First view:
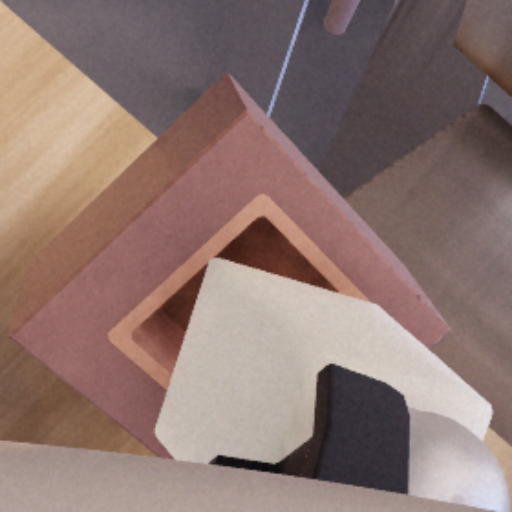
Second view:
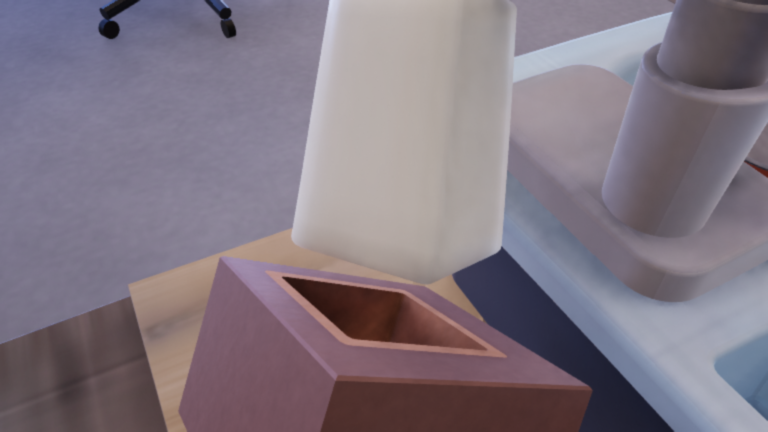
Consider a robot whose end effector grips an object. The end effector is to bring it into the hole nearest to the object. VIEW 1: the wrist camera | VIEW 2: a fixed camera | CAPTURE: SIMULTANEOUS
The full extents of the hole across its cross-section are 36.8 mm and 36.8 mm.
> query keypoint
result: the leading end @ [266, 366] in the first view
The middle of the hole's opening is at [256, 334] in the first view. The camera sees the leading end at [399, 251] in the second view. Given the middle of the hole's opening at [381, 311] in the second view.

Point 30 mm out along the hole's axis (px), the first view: [276, 403]
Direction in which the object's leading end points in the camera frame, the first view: [-0.35, -0.28, 0.89]
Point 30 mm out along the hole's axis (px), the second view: [419, 187]
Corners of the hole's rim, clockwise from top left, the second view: [279, 275], [402, 292], [490, 350], [350, 339]
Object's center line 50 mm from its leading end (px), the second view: [425, 23]
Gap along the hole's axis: 14.7 mm
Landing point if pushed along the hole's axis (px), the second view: [380, 311]
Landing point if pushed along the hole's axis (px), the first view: [257, 335]

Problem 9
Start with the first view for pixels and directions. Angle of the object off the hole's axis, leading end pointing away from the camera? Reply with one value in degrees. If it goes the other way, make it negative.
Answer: 6

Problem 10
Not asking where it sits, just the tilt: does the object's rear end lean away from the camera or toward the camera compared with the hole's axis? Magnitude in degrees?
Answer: Toward, 6 deg

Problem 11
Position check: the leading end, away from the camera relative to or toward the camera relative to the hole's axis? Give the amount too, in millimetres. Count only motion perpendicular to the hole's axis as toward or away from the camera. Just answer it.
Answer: Away, 0.2 mm

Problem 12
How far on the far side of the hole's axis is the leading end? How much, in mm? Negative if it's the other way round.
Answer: 0.2

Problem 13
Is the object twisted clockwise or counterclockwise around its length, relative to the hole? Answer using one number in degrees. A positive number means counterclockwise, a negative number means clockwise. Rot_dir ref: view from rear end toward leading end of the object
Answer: 27

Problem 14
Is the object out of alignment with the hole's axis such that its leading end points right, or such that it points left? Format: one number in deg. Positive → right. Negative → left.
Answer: -11

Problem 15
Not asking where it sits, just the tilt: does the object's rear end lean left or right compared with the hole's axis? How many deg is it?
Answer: Right, 11 deg
